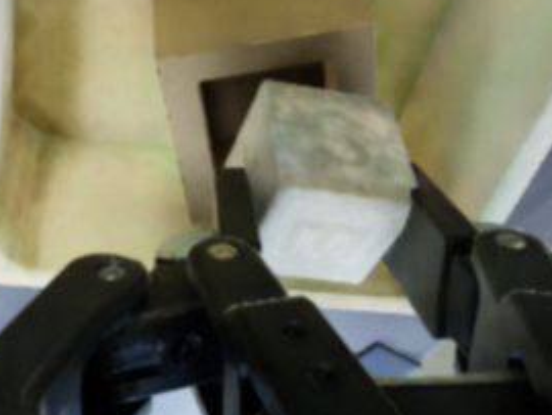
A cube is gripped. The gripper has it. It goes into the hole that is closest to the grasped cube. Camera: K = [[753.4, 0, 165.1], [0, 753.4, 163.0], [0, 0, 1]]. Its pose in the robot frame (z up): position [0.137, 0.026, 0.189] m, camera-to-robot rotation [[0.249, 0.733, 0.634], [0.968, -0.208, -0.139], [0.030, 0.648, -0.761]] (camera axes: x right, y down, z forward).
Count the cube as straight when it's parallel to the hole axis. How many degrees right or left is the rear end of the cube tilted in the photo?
2° left.

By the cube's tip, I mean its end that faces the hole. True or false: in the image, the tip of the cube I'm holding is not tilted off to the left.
True

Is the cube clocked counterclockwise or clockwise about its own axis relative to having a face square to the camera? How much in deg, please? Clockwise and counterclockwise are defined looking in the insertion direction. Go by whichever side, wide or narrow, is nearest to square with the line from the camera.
Clockwise, 30°

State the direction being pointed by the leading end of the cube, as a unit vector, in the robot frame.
[-0.14, 0.03, -0.99]

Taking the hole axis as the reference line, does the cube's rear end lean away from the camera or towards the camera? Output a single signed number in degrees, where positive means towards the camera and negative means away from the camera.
-8

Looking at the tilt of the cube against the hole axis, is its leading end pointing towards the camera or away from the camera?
Towards

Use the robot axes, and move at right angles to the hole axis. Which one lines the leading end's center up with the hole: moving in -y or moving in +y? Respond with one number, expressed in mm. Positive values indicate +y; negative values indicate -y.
-6.3

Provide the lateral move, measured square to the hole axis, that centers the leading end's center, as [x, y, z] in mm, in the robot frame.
[0.2, -6.3, 0.0]

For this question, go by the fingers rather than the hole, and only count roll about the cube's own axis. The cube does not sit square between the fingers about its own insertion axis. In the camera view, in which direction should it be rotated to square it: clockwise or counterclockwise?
Counterclockwise

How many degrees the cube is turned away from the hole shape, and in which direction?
24° clockwise

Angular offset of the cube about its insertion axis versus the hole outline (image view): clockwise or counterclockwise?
clockwise

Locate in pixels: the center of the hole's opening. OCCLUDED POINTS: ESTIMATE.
(272, 125)

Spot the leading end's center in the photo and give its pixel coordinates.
(302, 134)

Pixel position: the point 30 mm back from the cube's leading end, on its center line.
(324, 239)

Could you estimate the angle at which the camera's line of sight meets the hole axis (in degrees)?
39°

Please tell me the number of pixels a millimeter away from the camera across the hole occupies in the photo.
3.3

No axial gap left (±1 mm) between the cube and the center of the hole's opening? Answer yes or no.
No

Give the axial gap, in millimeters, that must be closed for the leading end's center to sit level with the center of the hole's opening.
6.1 mm

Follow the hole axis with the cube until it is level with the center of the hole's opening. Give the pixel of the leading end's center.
(298, 118)
